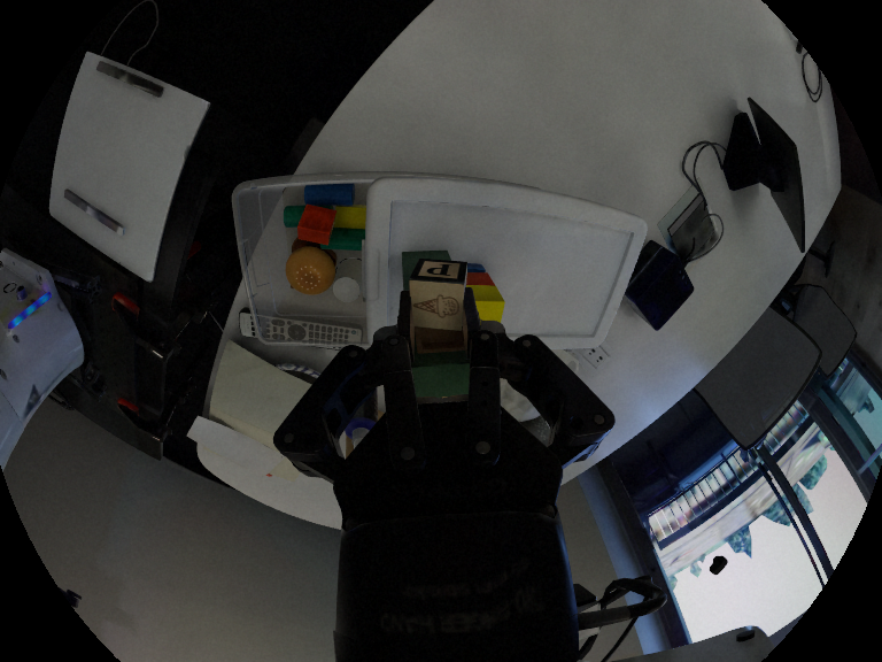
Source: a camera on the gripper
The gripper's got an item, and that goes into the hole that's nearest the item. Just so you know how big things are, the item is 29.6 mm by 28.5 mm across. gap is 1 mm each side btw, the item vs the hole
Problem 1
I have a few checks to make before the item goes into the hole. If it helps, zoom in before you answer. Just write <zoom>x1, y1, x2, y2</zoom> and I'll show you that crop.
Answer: <zoom>370, 240, 520, 390</zoom>
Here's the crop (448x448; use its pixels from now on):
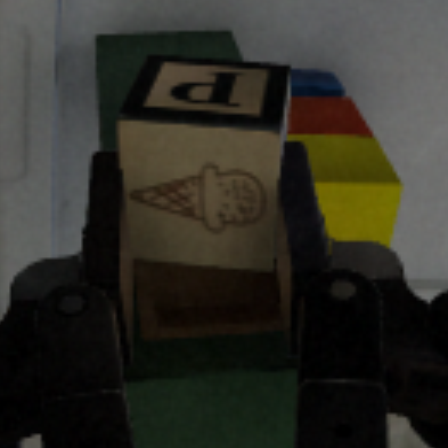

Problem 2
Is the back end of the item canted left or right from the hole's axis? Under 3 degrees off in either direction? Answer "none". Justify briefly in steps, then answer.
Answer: Leading end at (207, 227)
30 mm back along its center line: (210, 92)
If it were straight, that would be at (210, 91)
The difference has a component of 0.2 px right
At about 5.34 px/mm, that's 0.2 / 5.34 = 0.0 mm
Its back end leans asin(0.0 / 30) = 0° that way
Final answer: none

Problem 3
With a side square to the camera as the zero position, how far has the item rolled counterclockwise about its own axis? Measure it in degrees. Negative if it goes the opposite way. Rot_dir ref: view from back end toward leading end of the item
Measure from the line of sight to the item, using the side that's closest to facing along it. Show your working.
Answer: Across its leading end, its midline runs from (136, 220) to (279, 234)
Square to the camera, that would run from (135, 225) to (279, 228)
So it's rolled about 8° clockwise
Final answer: -8

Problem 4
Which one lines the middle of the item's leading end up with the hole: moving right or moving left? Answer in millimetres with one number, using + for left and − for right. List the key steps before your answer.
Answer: Leading end at (207, 227), hole at (225, 278)
Gap along the axis ≈ 13.0 mm
Pushed straight in, it lands at (206, 279)
Its miss has a component of 19.0 px left
Scale that way ≈ 4.73 px/mm
Offset = 19.0 / 4.73 = 4.0 mm
Final answer: -4.0

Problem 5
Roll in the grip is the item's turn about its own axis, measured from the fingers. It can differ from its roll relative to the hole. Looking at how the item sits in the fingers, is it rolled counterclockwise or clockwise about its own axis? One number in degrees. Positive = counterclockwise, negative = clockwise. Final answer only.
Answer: -10

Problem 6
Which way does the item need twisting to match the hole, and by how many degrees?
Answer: Counterclockwise, 16°

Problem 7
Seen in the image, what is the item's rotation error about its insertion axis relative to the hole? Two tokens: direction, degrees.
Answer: clockwise 16
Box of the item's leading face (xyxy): [121, 185, 284, 274]
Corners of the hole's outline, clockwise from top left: (145, 243), (283, 235), (313, 318), (157, 329)
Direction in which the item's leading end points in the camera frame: [-0.02, 0.81, 0.58]
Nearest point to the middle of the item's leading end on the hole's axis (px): (226, 227)
